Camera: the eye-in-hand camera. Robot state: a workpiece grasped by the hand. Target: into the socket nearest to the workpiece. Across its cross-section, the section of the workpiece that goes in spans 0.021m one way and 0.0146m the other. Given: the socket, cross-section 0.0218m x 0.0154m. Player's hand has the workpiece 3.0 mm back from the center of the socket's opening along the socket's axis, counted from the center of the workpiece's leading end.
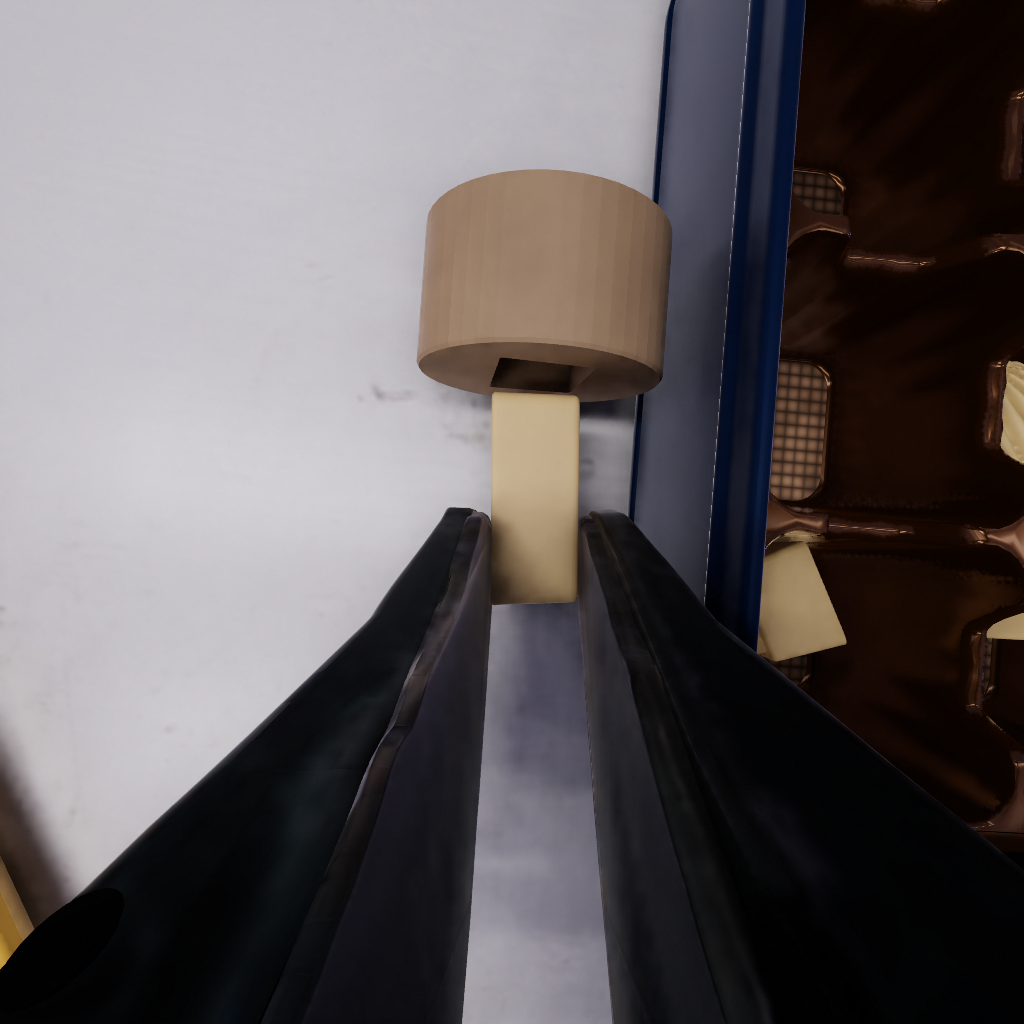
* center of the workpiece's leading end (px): (537, 399)
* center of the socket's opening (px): (538, 378)
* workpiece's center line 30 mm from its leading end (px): (536, 565)
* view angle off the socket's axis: 77°
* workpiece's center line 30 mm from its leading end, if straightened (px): (525, 565)
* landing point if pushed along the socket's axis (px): (538, 383)
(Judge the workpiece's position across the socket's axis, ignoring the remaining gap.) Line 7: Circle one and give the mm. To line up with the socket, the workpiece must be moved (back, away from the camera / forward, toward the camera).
Forward, toward the camera, 3.9 mm
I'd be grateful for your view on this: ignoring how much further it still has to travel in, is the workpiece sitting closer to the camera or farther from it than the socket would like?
farther
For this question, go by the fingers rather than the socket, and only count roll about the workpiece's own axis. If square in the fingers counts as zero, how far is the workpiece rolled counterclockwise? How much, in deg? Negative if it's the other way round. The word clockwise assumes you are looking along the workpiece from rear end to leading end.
+3
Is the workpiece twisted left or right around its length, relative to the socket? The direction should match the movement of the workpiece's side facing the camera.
left
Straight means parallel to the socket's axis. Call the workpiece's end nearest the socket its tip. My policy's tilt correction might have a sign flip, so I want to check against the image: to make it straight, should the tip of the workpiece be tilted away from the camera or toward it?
The tip should be tilted away from the camera.
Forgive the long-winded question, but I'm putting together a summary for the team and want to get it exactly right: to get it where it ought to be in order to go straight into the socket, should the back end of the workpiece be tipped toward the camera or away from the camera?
Toward
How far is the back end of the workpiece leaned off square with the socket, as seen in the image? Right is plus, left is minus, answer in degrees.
4°
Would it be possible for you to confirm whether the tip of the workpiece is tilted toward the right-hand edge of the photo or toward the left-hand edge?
It is tilted toward the left-hand edge.
